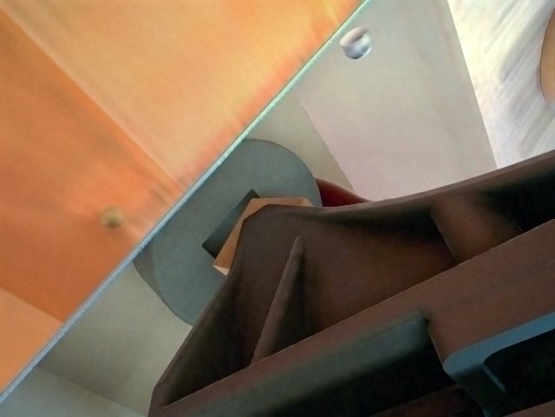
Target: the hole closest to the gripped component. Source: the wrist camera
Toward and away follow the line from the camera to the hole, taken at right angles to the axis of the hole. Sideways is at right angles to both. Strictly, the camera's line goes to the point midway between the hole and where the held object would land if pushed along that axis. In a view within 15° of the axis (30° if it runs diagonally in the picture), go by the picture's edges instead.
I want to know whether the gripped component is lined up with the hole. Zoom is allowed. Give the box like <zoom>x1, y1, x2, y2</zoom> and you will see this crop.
<zoom>140, 110, 340, 310</zoom>
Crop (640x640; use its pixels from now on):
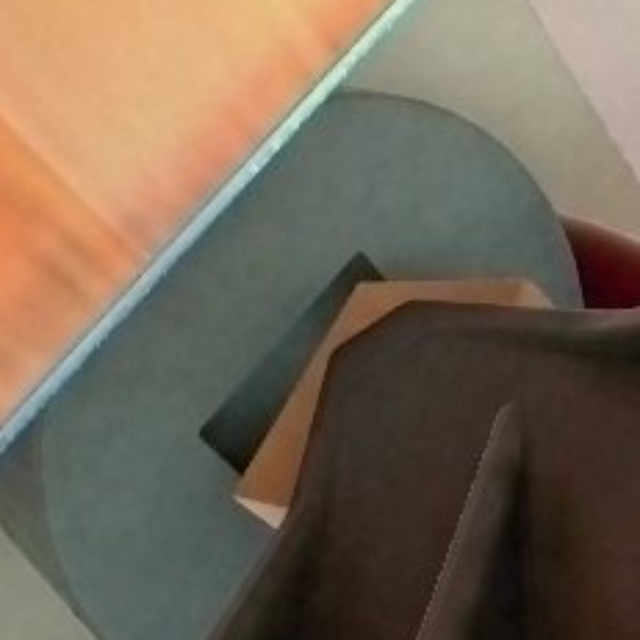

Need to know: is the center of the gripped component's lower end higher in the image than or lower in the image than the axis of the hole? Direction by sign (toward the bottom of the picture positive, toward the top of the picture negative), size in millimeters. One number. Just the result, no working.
+2.3

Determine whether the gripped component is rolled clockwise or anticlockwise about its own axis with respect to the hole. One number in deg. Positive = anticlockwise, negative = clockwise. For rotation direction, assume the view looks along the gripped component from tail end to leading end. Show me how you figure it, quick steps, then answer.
Across its leading end, its midline runs from [321, 562] to [437, 352]
Matched to the hole, that would run from [313, 556] to [443, 358]
So it's rolled about 5° anticlockwise
Answer: +5

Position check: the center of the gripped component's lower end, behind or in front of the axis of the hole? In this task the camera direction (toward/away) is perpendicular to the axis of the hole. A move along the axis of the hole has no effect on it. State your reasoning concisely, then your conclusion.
Leading end at [381, 453], hole at [350, 414]
Gap along the axis ≈ 11.3 mm
Pushed straight in, it lands at [332, 425]
Its miss has a component of 10.1 px toward the viewer
Scale that way ≈ 6.34 px/mm
Offset = 10.1 / 6.34 = 1.6 mm
Answer: in front

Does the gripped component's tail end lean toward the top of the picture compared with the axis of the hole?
yes

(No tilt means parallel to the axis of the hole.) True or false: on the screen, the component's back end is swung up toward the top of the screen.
True
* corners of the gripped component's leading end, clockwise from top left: [357, 280], [509, 417], [404, 621], [229, 496]
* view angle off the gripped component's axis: 37°
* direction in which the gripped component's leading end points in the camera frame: [-0.63, -0.01, 0.78]
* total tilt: 13°
